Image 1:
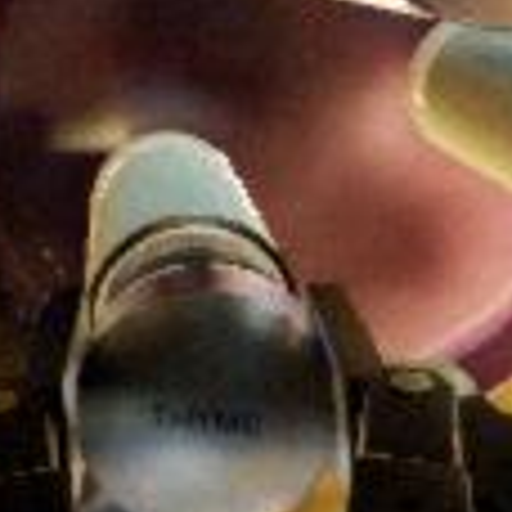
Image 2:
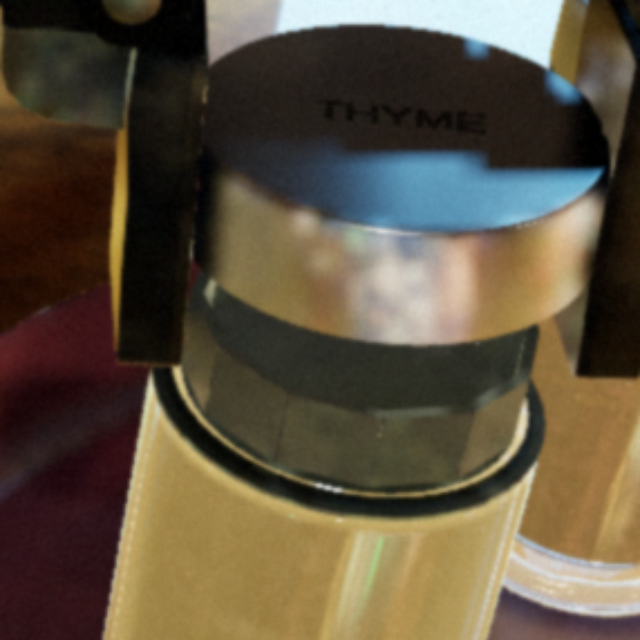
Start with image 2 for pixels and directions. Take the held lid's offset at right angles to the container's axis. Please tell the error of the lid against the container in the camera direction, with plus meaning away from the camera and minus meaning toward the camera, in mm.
-2 mm

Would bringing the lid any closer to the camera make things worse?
Yes

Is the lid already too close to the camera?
Yes

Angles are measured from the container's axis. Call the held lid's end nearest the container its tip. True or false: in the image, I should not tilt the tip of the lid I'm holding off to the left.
False
